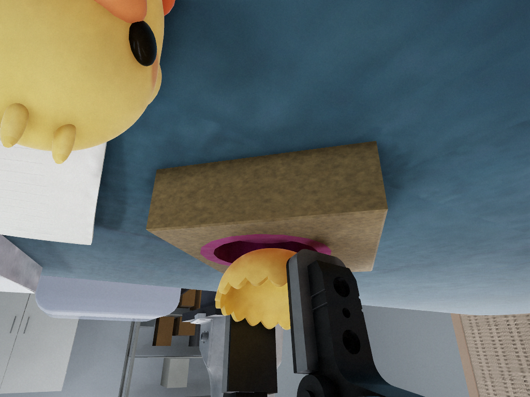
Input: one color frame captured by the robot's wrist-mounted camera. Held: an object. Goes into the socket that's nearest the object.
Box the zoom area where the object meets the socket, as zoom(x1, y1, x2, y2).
zoom(150, 160, 380, 390)
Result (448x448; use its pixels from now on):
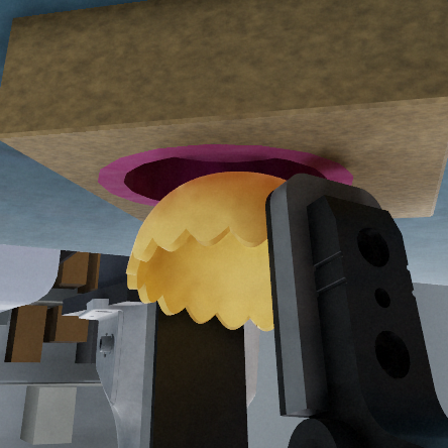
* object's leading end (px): (245, 201)
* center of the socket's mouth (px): (225, 185)
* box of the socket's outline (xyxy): [124, 153, 326, 208]
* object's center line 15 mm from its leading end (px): (241, 266)
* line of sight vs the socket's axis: 75 degrees
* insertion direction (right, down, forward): [0.01, -0.90, 0.43]
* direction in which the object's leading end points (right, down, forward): [0.08, -0.76, 0.65]
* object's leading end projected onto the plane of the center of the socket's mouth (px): (245, 184)
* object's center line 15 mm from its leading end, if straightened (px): (246, 271)

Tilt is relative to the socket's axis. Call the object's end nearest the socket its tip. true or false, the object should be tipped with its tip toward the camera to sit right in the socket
true

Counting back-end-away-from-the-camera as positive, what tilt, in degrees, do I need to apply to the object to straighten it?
15 degrees

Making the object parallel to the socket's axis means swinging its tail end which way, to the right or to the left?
right

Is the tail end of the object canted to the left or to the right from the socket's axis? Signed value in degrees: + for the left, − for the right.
4

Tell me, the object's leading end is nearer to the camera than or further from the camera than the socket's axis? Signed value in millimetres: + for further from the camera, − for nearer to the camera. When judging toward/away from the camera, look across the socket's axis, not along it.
0
